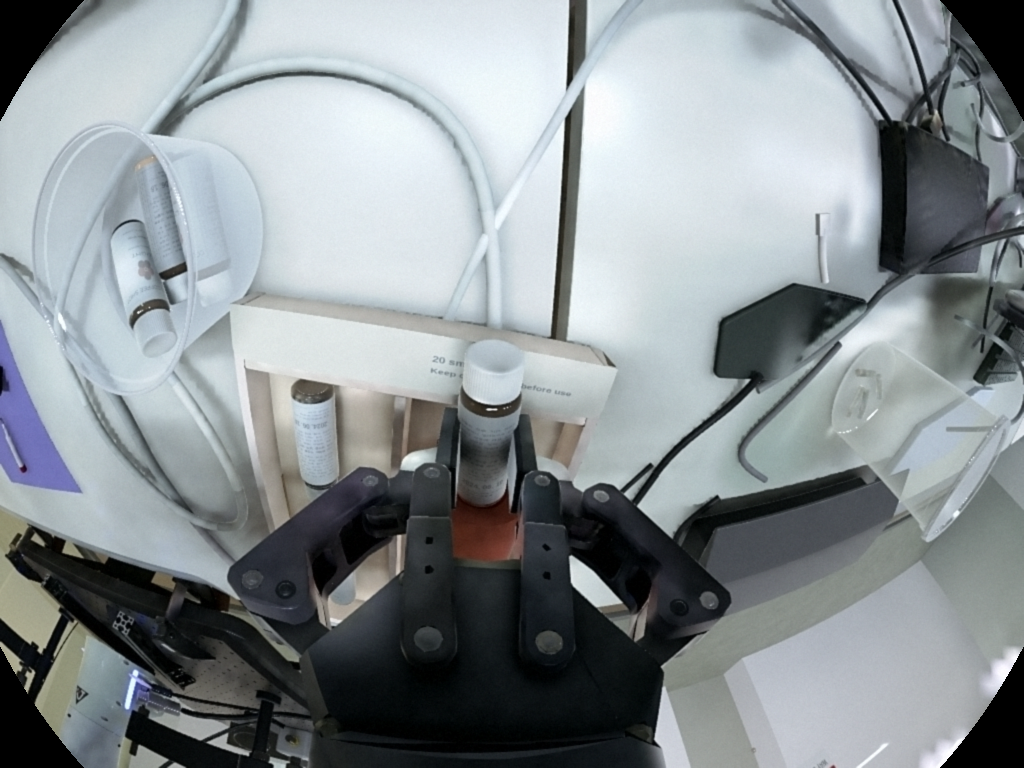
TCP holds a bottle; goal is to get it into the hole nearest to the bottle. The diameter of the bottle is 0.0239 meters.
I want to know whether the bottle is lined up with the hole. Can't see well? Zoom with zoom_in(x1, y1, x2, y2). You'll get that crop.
zoom_in(380, 290, 680, 590)
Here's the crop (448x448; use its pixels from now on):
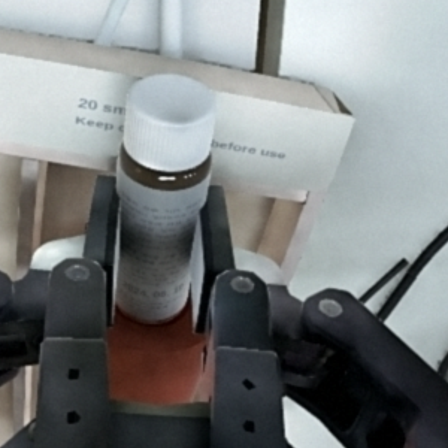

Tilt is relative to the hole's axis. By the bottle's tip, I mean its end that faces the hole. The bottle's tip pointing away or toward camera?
away

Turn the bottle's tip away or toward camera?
toward

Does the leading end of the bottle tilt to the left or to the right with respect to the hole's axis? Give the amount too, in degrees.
right, 3.8°

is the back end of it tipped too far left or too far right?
left

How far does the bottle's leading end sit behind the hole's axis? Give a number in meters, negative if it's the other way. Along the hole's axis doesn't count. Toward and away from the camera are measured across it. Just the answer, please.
-0.002
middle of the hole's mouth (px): (148, 296)
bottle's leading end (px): (149, 295)
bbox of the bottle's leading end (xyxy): [113, 267, 185, 326]
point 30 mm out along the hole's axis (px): (165, 225)
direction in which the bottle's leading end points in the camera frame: [-0.12, 0.77, 0.63]
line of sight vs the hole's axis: 46.8°
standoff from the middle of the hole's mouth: 0.003 m
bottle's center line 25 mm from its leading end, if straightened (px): (163, 236)
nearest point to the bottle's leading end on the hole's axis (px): (150, 291)
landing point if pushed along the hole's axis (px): (148, 301)
